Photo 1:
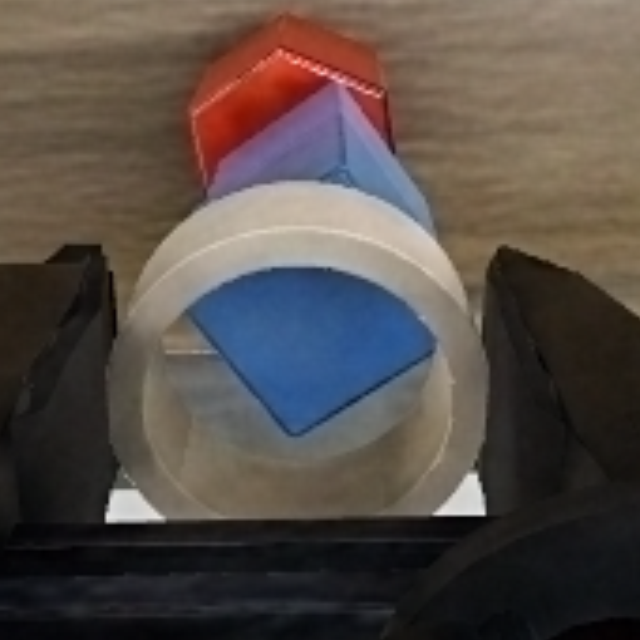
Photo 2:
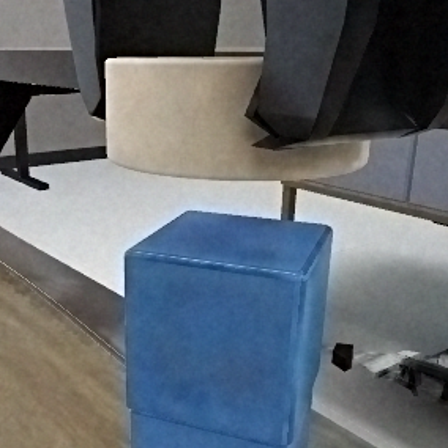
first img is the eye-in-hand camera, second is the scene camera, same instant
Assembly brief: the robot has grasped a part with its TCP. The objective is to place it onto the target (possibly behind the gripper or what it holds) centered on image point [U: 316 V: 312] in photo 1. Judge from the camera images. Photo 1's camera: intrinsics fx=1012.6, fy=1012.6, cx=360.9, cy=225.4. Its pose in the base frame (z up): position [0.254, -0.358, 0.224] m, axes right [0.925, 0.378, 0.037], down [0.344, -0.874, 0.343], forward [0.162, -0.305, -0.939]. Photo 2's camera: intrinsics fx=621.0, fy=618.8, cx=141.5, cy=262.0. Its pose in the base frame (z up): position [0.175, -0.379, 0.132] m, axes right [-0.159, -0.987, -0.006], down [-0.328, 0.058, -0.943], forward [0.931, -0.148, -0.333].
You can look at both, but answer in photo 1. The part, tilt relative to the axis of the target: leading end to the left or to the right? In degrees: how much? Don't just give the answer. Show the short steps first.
Leading end at [300, 342]
10 mm back along its center line: [299, 384]
If it were straight, that would be at [298, 383]
The difference has a component of 1.1 px to the right
At about 9.12 px/mm, that's 1.1 / 9.12 = 0.1 mm
Its rear end leans asin(0.1 / 10) = 1° that way, so its leading end points to the left
So: left, 1 degree
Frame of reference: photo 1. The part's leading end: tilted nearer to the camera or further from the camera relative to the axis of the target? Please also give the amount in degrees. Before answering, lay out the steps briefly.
If it were straight, the part would be seen about 27° from end-on
It's seen about 27° from end-on
Its rear end leans 27 - 27 = 0°
So: 0 degrees
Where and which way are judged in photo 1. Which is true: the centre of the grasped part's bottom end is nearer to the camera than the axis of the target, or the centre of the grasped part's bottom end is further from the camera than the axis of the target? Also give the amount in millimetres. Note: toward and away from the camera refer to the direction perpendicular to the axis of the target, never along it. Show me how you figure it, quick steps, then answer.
Photo 1: leading end at [300, 342], target at [316, 312]
Photo 2: leading end at [233, 157], target at [235, 236]
Let g be the gap along the axis, d the offset away from photo 1's camera, and s the offset to the right in photo 1
s ≈ -1.9 mm
In photo 1 it looks 3.6 mm out along the axis: 0.42 g + 0.91 d + 0.02 s = 3.6
In photo 2 it looks 12.6 mm out along the axis: 0.96 g + 0.18 d + 0.23 s = 12.6
Solving: g = 14.0 mm, d = -2.5 mm
So: nearer, 2.5 mm
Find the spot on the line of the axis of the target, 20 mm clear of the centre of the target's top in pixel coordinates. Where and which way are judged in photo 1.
[315, 386]
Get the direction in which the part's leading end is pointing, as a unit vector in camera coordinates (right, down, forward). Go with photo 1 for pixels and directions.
[-0.05, -0.35, 0.93]
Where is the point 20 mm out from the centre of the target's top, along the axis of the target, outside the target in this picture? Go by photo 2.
[241, 118]
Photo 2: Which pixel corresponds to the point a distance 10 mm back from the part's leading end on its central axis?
[236, 93]
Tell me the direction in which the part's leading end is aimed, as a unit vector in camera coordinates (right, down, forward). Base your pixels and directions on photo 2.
[0.00, 0.95, 0.32]
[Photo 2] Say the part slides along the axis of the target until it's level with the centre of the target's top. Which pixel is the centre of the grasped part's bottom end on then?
[230, 241]
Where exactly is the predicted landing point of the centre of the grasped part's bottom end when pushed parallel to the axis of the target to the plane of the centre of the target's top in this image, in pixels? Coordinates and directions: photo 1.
[302, 294]
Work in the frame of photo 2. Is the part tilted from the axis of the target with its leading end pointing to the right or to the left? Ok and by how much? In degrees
0 degrees
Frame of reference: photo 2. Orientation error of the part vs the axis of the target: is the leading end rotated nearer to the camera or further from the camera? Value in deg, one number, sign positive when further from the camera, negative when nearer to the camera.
-1
